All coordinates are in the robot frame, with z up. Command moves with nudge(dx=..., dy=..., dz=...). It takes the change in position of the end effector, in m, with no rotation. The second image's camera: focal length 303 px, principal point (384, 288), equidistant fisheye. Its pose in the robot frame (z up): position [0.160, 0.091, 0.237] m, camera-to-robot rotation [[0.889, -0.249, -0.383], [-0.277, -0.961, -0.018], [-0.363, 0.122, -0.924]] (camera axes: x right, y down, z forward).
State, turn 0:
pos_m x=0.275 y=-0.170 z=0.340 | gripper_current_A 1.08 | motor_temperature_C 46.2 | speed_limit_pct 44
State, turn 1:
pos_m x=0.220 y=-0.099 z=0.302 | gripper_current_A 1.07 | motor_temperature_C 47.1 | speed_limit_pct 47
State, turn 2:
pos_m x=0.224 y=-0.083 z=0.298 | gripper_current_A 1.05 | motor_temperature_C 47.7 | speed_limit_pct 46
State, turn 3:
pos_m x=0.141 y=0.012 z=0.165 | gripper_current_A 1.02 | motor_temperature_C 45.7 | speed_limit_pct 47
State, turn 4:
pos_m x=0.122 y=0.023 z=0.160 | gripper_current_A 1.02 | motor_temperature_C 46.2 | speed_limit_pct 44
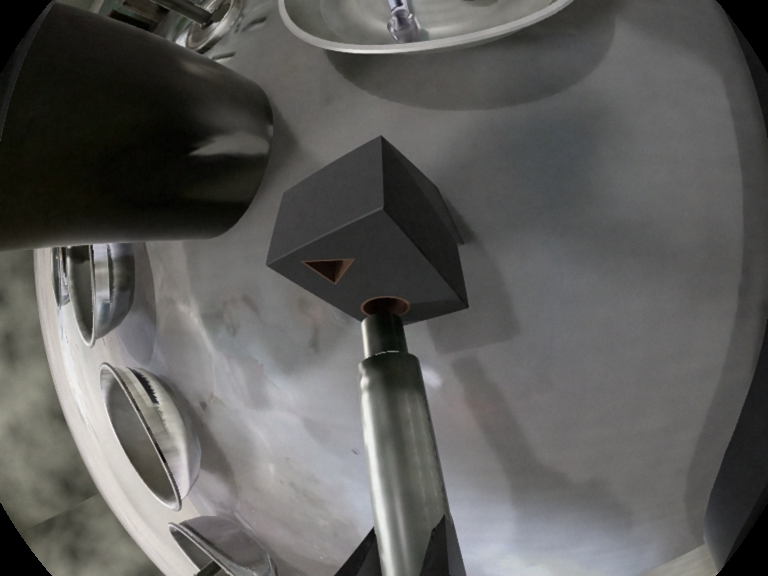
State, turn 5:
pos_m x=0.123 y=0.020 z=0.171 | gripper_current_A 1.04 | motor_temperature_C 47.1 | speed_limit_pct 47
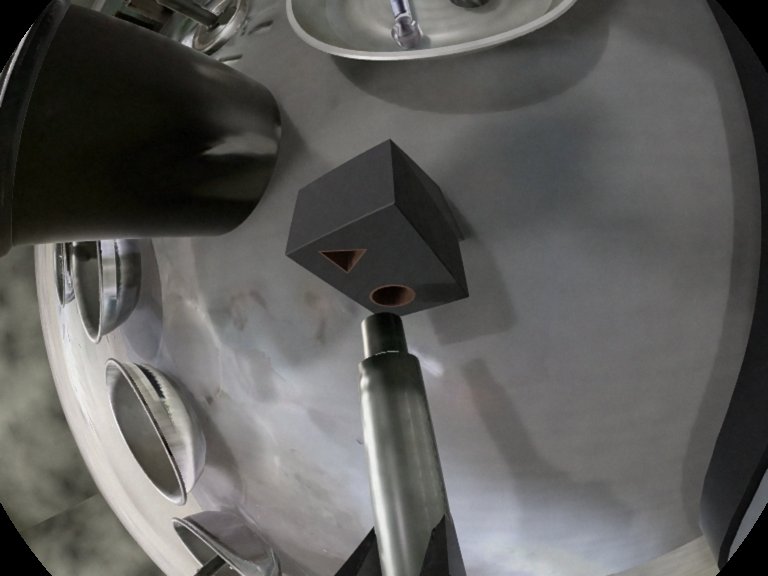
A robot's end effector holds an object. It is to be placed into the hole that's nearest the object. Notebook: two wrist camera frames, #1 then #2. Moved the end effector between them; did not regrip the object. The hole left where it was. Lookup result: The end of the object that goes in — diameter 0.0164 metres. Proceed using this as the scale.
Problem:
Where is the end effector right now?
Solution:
x=0.123 y=0.020 z=0.171
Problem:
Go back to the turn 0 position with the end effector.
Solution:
nudge(dx=0.152, dy=-0.190, dz=0.169)
